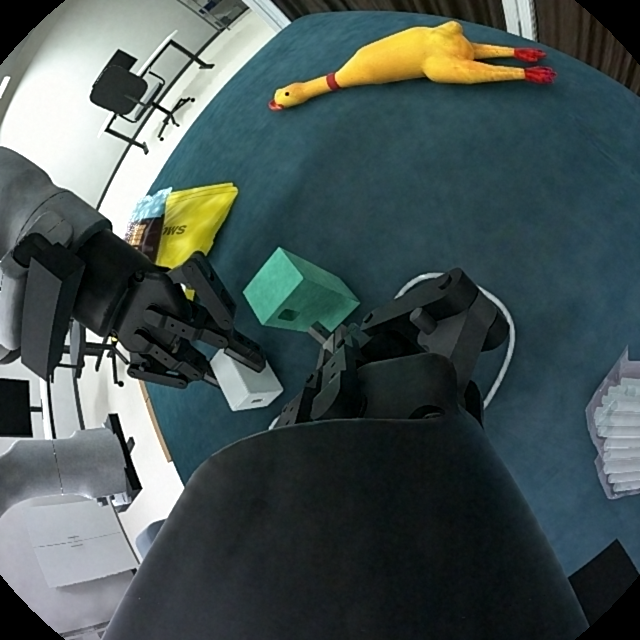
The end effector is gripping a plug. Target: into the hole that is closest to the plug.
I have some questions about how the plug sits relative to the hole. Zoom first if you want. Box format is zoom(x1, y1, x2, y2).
zoom(240, 260, 340, 360)
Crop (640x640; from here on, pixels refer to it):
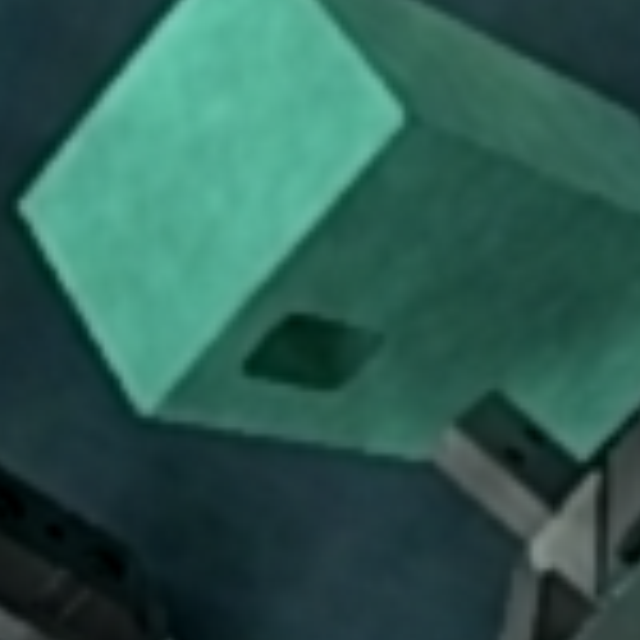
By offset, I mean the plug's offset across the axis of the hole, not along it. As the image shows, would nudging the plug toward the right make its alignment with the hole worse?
Yes
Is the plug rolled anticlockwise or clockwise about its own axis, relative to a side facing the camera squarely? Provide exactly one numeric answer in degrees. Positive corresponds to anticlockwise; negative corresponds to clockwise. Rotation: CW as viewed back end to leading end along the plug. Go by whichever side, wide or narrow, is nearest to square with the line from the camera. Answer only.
25
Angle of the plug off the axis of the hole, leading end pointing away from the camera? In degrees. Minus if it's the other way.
-22
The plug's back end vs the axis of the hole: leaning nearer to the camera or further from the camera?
further
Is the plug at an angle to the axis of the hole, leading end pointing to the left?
yes
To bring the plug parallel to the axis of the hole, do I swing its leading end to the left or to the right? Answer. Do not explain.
right
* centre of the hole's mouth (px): x=314, y=354
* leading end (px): x=460, y=420
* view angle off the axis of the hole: 59°
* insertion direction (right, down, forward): [-0.54, -0.72, 0.44]
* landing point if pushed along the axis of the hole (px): x=378, y=304
